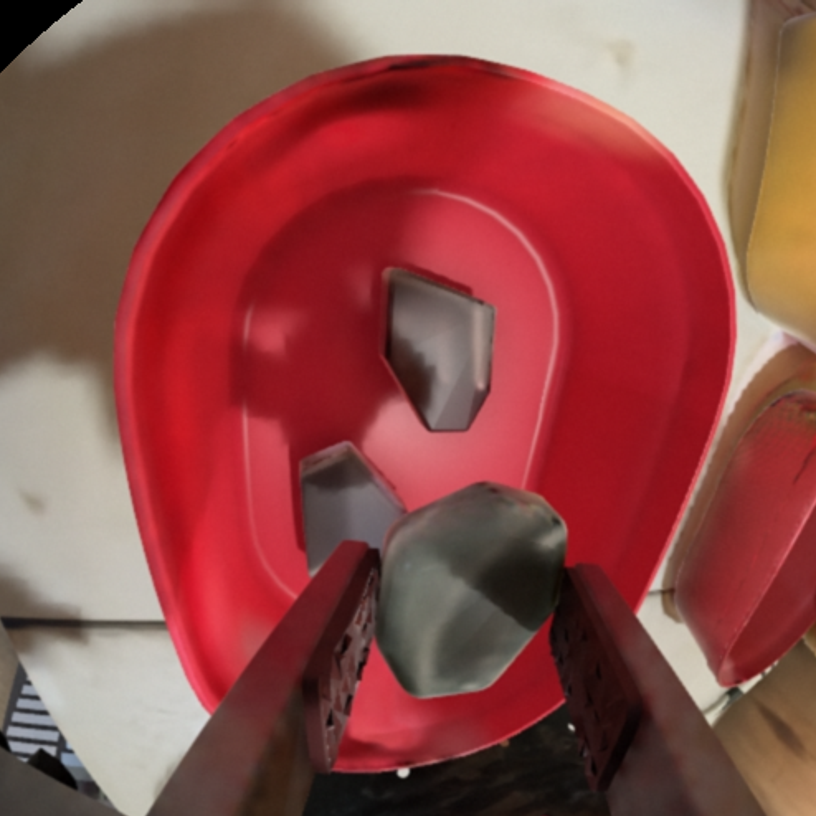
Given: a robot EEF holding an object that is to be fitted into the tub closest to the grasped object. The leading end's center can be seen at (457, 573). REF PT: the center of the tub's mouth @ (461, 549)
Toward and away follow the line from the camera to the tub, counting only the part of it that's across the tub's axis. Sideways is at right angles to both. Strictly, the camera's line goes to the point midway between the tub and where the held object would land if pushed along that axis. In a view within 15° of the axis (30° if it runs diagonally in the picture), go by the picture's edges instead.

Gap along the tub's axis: 6.7 mm
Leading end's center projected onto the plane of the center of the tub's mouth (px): (448, 554)
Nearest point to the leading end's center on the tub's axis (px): (472, 568)
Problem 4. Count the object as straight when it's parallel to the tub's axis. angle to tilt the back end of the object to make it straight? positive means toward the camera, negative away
-9°
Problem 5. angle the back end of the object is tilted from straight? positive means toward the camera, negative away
+9°
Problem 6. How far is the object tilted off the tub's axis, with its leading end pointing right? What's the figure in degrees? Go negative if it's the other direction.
4
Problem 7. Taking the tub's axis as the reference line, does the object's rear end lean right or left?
Left
